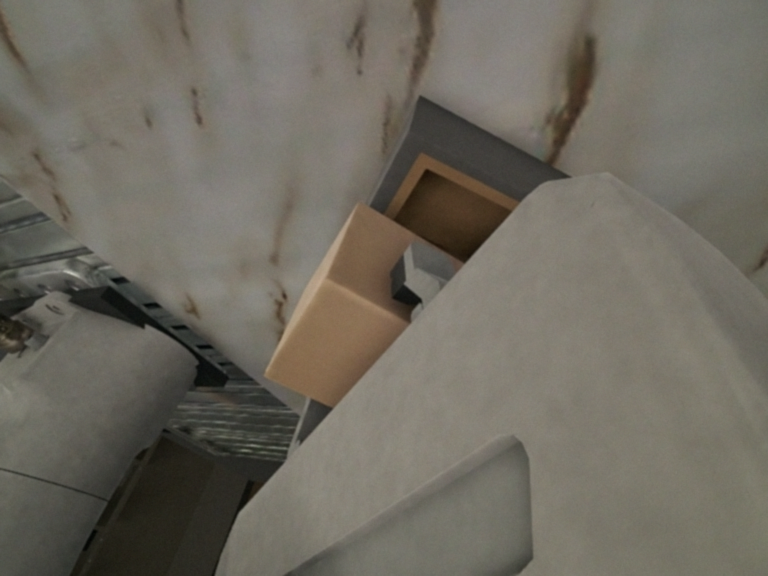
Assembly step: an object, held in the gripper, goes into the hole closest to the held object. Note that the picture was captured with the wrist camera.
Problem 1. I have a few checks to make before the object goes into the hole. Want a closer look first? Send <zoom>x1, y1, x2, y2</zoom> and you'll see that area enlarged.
<zoom>230, 80, 660, 510</zoom>
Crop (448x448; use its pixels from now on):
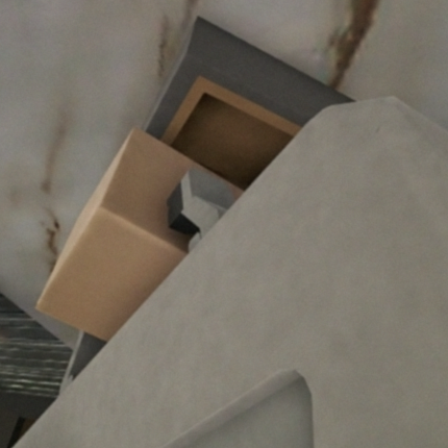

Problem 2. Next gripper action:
Swing the object's rear end 3° left and 14° away from the camera, pivoting on its leading end. Twist it 5° counterclockwise, as seen from its rear end. Shift the object 29.6 mm right and 6.1 mm towards the camera. Then slide it straight in.

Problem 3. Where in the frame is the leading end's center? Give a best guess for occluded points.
(159, 207)

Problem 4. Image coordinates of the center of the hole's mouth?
(229, 165)

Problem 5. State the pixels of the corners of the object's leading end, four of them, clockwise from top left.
(134, 124), (250, 194), (179, 271), (78, 218)

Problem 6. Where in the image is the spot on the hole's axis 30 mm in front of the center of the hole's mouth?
(223, 210)

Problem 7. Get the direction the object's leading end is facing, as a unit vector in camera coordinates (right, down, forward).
[0.13, -0.60, 0.79]

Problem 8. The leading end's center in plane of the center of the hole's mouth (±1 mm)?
no

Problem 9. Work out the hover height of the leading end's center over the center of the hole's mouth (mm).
30.3

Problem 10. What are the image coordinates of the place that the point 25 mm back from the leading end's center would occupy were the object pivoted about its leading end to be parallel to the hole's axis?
(148, 250)

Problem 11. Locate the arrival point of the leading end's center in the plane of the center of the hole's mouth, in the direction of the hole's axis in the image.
(170, 163)
